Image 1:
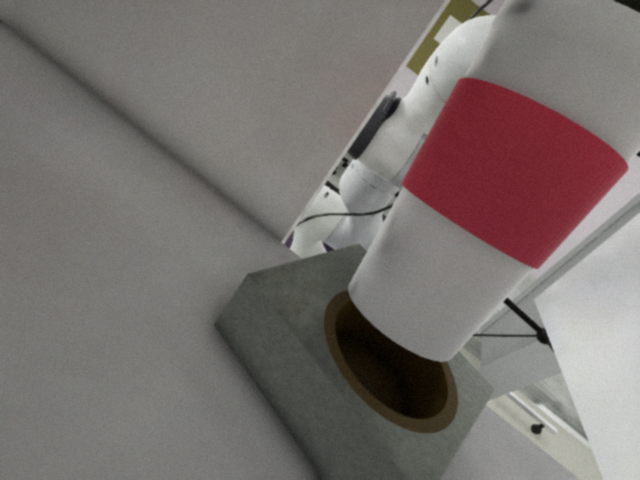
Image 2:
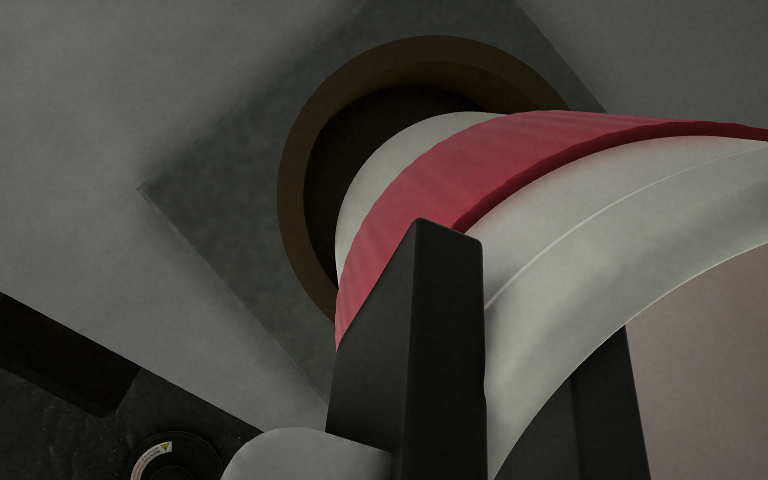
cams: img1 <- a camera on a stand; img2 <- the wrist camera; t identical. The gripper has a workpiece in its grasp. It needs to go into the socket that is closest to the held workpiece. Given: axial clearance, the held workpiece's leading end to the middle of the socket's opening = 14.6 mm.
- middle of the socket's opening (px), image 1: (392, 352)
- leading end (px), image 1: (399, 318)
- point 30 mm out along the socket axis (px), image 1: (428, 319)
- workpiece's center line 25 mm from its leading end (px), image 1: (425, 282)
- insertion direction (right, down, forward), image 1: [-0.52, 0.70, 0.49]
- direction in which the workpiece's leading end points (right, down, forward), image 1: [-0.49, 0.82, 0.28]
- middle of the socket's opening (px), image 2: (441, 198)
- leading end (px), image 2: (465, 242)
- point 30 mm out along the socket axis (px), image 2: (469, 189)
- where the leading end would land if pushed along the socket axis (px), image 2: (451, 243)
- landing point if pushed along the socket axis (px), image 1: (384, 333)

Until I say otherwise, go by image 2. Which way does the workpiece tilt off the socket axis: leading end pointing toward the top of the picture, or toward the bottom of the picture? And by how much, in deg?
up, 14 degrees

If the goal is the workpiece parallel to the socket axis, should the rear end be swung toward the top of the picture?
yes

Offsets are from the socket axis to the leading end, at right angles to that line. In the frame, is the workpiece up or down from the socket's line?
It's down from the line in the frame.

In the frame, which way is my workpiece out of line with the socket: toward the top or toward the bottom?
bottom

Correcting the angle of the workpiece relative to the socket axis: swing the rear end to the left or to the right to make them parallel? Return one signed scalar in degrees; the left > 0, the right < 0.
-1

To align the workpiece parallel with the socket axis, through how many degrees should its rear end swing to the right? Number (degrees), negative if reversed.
+1
